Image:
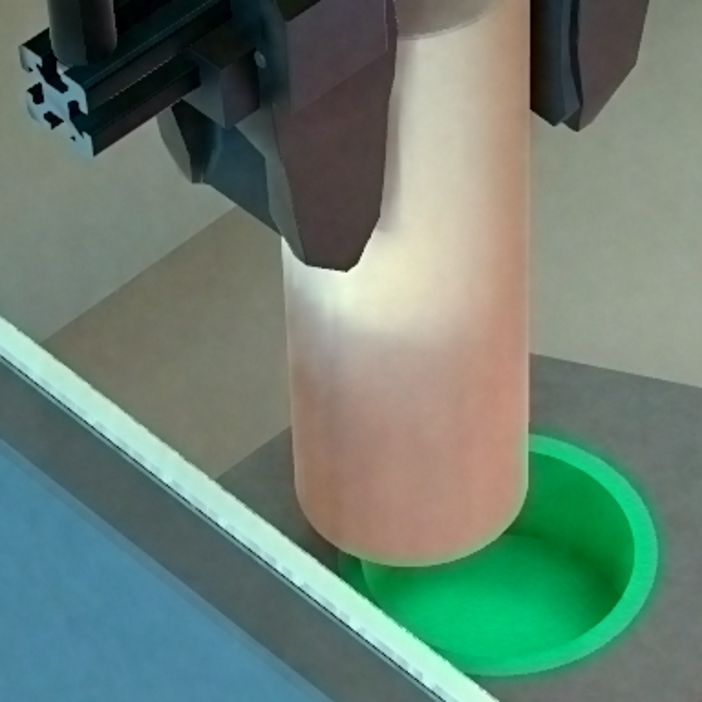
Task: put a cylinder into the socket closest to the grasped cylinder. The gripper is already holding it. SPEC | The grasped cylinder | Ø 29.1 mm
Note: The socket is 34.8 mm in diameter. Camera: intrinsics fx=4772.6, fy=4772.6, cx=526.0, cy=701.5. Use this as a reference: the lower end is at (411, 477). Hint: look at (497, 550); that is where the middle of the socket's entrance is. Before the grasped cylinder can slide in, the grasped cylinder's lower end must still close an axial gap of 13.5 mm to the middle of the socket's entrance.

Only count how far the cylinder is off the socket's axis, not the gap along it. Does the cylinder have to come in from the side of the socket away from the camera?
Yes

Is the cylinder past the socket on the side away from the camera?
Yes

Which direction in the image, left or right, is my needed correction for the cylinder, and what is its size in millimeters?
Right, 10.7 mm

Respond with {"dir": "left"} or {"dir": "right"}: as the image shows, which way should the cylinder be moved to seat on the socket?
{"dir": "right"}

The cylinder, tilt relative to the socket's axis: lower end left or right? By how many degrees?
0°

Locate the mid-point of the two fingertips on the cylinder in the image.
(418, 163)

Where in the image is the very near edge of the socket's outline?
(500, 657)

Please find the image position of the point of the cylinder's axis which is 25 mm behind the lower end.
(408, 341)

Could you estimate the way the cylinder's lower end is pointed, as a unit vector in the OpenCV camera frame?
[0.00, 0.62, 0.78]

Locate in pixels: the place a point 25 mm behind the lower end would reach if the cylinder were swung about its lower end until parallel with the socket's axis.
(408, 341)

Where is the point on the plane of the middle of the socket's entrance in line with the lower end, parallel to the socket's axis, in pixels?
(413, 547)

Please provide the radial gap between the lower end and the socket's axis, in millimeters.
10.7
